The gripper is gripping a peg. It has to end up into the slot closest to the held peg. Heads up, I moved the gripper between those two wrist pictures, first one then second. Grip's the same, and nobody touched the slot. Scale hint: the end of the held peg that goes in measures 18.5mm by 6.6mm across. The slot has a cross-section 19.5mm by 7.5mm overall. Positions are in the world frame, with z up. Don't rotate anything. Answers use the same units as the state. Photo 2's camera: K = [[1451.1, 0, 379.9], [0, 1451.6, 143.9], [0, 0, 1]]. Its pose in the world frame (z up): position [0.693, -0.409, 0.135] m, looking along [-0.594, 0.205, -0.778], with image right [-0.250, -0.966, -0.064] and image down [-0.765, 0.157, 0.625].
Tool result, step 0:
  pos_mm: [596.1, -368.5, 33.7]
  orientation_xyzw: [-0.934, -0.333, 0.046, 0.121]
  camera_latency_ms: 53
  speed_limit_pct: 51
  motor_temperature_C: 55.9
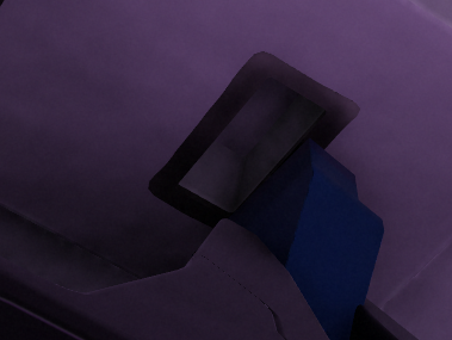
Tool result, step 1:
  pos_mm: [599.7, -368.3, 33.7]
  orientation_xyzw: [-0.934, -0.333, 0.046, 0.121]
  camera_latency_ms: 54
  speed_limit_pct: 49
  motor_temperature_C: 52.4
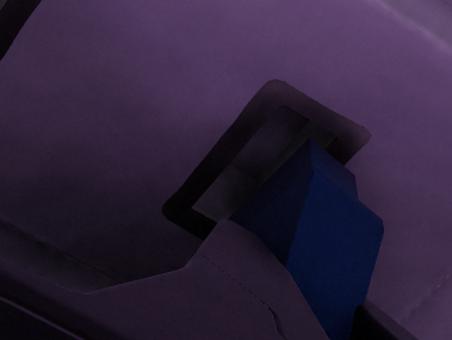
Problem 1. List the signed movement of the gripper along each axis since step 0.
[3.6, 0.2, 0.0]

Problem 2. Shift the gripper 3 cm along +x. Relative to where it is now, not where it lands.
[30.0, 0.0, 0.0]

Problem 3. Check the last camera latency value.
54 ms

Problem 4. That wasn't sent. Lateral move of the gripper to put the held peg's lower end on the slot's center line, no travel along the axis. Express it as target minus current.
[1.2, 1.6, 0.0]
